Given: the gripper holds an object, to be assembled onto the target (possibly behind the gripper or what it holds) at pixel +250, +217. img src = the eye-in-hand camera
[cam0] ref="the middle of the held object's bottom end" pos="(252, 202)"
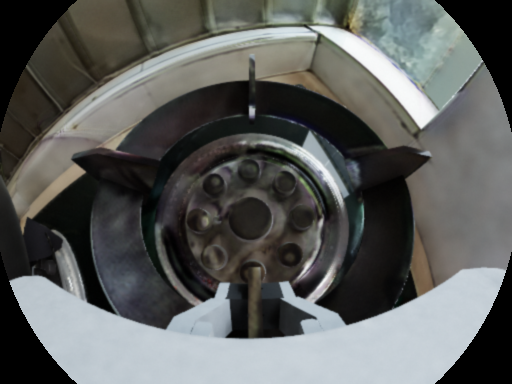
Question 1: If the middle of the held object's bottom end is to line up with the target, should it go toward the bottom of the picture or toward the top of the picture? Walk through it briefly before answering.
Lower end at (252, 202), target at (250, 217)
Gap along the axis ≈ 22.6 mm
Pushed straight on, it lands at (252, 208)
Its miss has a component of 8.5 px toward the top of the picture
Scale that way ≈ 1.04 px/mm
Offset = 8.5 / 1.04 = 8.2 mm
Final answer: Down
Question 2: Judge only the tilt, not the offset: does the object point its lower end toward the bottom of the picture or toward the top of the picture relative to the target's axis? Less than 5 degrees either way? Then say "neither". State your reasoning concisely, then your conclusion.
Lower end at (252, 202)
50 mm back along its center line: (252, 165)
If it were straight, that would be at (251, 179)
The difference has a component of 14.9 px toward the top of the picture
At about 1.57 px/mm, that's 14.9 / 1.57 = 9.5 mm
Its top leans asin(9.5 / 50) = 11° that way, so its lower end points toward the bottom of the picture
Final answer: Down
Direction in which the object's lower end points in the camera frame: [-0.02, 0.49, 0.87]
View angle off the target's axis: 11 degrees
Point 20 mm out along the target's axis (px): (249, 213)
